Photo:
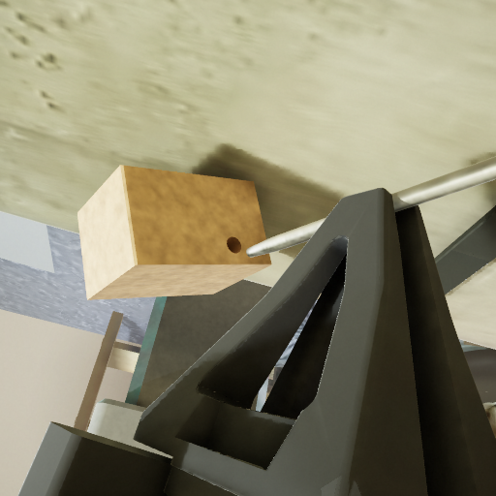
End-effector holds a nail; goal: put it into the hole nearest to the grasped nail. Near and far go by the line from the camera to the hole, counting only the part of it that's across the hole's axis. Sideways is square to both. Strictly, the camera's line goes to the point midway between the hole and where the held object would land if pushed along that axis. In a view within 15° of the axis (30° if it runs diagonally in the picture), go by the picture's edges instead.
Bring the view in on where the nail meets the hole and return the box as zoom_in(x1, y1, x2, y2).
zoom_in(200, 190, 310, 300)
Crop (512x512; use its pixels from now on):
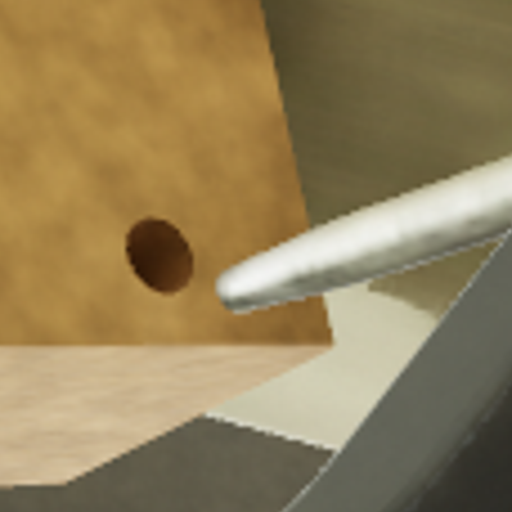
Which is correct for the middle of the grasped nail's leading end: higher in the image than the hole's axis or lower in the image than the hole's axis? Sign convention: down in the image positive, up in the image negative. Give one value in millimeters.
4.7
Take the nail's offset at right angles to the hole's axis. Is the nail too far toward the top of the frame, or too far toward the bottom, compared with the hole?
Too far toward the bottom
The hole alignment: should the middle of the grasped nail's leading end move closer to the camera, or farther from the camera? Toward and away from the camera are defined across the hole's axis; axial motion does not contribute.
closer
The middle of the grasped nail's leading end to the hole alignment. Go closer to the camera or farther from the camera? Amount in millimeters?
closer, 2.8 mm
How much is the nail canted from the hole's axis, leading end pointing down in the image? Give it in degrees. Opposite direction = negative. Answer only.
-7
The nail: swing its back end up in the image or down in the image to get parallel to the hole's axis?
up
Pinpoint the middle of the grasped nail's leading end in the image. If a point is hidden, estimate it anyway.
(234, 290)
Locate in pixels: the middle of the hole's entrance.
(160, 255)
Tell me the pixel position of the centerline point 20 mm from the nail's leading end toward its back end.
(431, 222)
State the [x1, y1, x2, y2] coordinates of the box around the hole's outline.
[126, 217, 193, 294]
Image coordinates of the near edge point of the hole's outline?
(132, 271)
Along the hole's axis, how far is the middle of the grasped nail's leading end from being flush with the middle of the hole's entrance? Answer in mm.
1.9 mm
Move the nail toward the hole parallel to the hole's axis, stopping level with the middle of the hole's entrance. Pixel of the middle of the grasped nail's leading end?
(218, 299)
